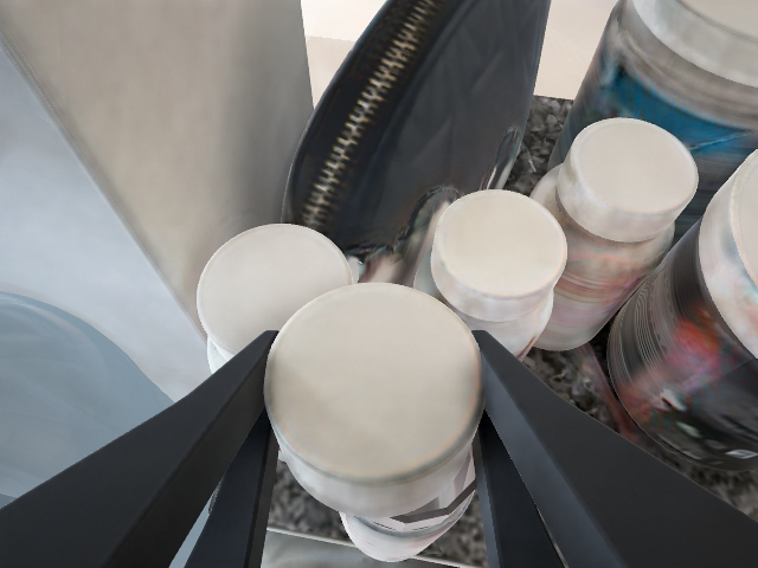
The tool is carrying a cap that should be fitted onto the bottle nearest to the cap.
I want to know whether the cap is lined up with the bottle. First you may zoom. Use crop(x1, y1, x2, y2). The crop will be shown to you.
crop(190, 168, 590, 568)
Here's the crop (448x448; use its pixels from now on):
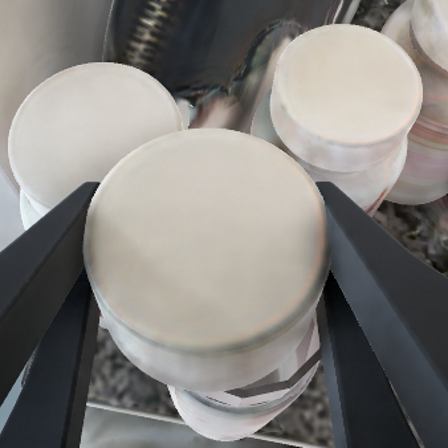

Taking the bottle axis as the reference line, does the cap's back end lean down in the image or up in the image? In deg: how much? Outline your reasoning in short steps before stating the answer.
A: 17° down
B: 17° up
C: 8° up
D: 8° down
Lower end at [208, 281]
20 mm back along its center line: [207, 231]
If it were straight, that would be at [208, 247]
The difference has a component of 16.2 px up in the image
At about 6.07 px/mm, that's 16.2 / 6.07 = 2.7 mm
Its back end leans asin(2.7 / 20) = 8° that way, so its lower end points down in the image
=> C

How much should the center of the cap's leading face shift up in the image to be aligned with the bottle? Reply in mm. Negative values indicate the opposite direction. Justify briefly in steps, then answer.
Lower end at [208, 281], bottle at [246, 300]
Gap along the axis ≈ 4.6 mm
Pushed straight on, it lands at [208, 287]
Its miss has a component of 13.2 px up in the image
Scale that way ≈ 5.26 px/mm
Offset = 13.2 / 5.26 = 2.5 mm
=> -2.5

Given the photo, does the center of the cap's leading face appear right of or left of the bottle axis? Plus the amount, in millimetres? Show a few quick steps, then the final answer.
Lower end at [208, 281], bottle at [246, 300]
Gap along the axis ≈ 4.6 mm
Pushed straight on, it lands at [208, 287]
Its miss has a component of 38.2 px left
Scale that way ≈ 5.24 px/mm
Offset = 38.2 / 5.24 = 7.3 mm
=> Left, 7.3 mm
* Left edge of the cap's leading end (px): [100, 281]
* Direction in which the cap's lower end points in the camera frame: [0.00, 0.59, 0.81]
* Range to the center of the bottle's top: 12.5 cm
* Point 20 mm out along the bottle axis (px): [253, 271]
